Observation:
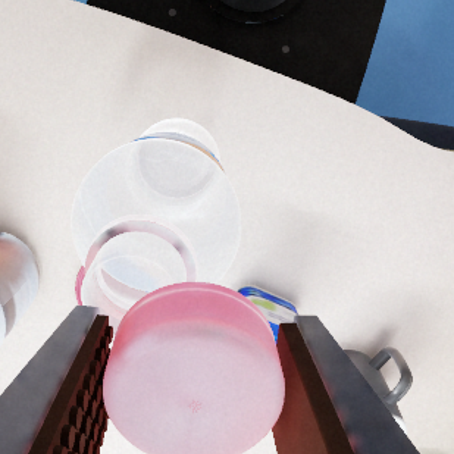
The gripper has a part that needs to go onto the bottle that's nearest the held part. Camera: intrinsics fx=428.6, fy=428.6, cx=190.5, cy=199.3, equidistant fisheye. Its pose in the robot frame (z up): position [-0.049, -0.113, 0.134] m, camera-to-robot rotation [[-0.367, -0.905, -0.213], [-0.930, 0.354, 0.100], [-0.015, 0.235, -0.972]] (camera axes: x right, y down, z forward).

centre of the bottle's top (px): (131, 299)
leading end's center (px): (194, 355)
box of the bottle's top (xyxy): [81, 250, 184, 343]
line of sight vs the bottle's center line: 28°
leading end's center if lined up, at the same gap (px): (115, 353)
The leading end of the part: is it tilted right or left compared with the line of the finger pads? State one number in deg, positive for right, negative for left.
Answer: 0
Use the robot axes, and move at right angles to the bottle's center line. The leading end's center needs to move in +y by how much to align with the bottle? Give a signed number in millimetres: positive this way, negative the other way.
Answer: 14.5
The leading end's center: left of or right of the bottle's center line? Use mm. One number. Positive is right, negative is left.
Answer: 15.4
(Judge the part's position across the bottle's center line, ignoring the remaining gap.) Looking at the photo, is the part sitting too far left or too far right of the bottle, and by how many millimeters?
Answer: Too far right, 15.4 mm
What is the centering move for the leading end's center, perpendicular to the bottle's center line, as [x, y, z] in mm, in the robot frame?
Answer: [5.8, 14.5, 0.0]
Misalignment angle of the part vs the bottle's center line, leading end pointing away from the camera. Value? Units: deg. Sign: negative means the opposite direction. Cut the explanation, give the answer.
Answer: 4
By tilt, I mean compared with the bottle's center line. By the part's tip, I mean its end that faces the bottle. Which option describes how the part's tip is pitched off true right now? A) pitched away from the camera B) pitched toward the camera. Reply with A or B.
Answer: A
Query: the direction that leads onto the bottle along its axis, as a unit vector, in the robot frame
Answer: [0.00, 0.00, -1.00]
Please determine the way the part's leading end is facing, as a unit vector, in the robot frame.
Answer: [-0.07, 0.03, -1.00]
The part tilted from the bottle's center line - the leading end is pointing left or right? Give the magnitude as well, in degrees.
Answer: 1° right
